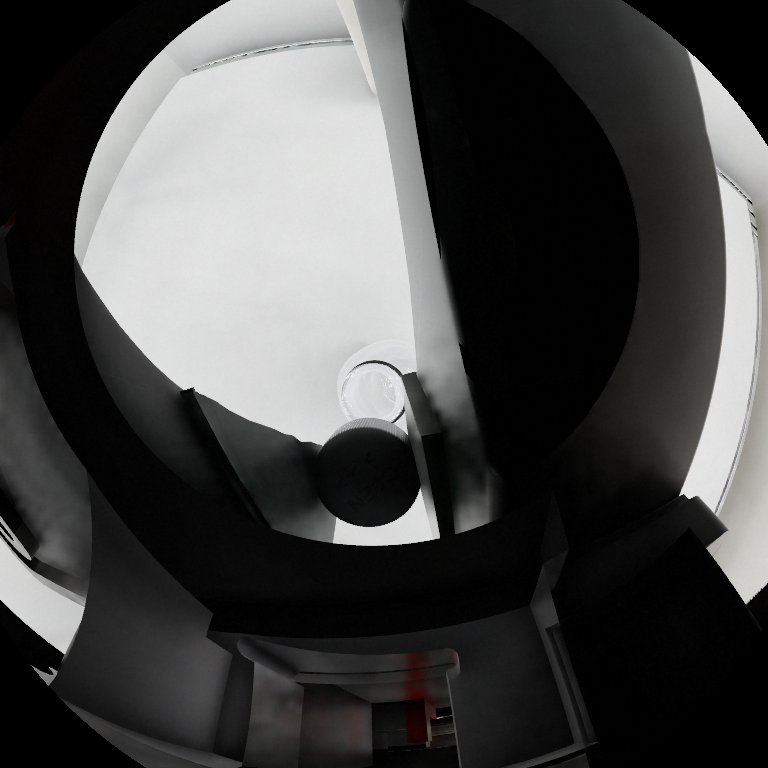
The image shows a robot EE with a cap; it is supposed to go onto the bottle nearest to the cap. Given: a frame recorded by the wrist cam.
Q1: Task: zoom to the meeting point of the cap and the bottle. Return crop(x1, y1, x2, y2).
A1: crop(290, 290, 550, 550)
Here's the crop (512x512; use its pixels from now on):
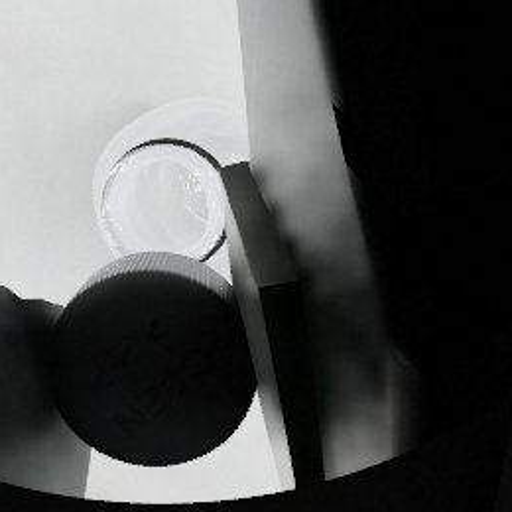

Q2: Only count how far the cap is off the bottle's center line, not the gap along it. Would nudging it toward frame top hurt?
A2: No

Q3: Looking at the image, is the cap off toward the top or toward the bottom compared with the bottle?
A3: It's off toward the bottom of the image.

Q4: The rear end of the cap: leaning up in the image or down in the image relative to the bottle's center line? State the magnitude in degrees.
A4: 2 degrees down

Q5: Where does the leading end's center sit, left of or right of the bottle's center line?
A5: Right

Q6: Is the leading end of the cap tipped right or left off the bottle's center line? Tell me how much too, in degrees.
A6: 6 degrees left

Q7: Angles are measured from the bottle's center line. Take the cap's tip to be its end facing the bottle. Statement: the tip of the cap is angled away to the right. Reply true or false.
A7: false
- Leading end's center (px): [157, 344]
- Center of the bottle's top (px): [155, 211]
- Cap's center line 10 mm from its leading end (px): [151, 367]
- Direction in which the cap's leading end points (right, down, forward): [0.04, -0.07, 1.00]
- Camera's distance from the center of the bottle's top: 12.5 cm
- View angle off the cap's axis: 19 degrees

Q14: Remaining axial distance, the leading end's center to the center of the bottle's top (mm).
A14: Hard to tell when looking along the axis: about 25 to 39 mm. A look from the side would settle it.
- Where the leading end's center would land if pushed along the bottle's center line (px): [185, 300]
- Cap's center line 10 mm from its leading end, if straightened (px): [144, 364]
